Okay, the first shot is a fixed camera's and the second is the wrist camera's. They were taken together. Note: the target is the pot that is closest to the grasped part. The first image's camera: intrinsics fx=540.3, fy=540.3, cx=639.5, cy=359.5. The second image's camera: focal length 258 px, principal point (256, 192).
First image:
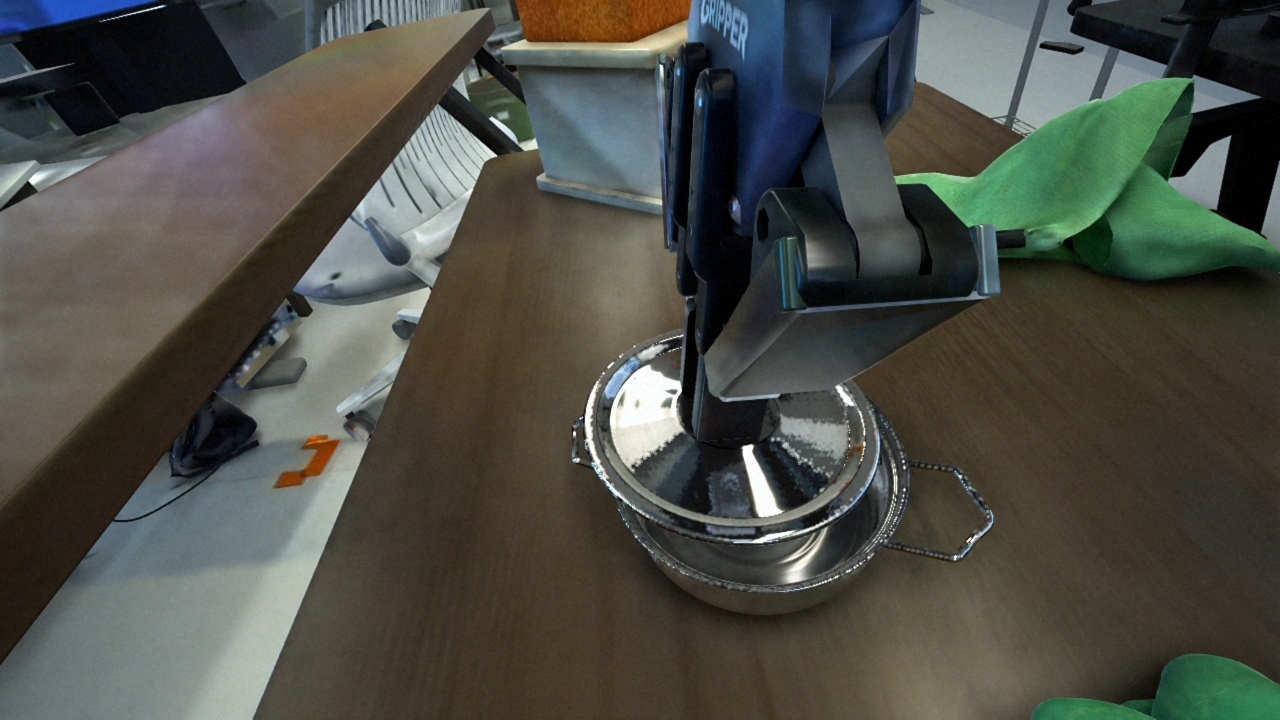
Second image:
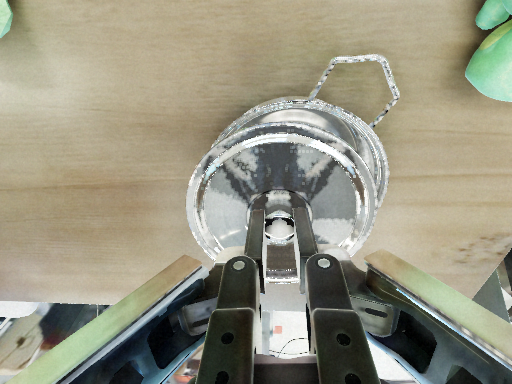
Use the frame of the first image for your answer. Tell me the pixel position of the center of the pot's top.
(751, 451)
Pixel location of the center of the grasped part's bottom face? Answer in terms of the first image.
(726, 417)
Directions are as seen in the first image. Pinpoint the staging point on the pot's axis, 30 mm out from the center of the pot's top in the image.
(749, 390)
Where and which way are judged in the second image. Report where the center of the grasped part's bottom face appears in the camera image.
(279, 214)
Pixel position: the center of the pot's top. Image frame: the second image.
(292, 192)
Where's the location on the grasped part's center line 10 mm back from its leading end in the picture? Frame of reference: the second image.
(279, 225)
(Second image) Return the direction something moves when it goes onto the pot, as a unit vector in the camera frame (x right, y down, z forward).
[0.06, -0.58, 0.81]
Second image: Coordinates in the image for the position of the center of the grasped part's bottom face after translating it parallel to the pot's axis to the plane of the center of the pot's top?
(278, 201)
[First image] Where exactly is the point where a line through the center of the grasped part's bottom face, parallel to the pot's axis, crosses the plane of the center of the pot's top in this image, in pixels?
(728, 438)
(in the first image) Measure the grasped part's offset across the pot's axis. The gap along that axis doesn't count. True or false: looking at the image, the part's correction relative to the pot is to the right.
True
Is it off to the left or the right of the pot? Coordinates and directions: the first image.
left
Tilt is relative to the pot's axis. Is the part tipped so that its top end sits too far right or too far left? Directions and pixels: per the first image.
right
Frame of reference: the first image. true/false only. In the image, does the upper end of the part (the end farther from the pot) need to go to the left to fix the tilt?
true
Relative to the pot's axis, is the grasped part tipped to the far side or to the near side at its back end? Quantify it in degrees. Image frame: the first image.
Far side, 1 degree
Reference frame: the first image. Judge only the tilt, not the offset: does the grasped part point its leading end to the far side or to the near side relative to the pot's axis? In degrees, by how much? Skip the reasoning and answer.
Near side, 1 degree
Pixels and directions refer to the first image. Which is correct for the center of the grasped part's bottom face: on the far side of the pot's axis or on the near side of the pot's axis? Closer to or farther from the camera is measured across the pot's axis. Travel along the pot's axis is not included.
Far side
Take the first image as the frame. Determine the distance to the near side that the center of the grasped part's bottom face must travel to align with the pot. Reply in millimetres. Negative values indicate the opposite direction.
+6.3
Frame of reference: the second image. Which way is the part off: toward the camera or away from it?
Away from the camera, 6.0 mm.
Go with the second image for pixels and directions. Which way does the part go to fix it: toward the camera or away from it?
Toward the camera, 6.0 mm.
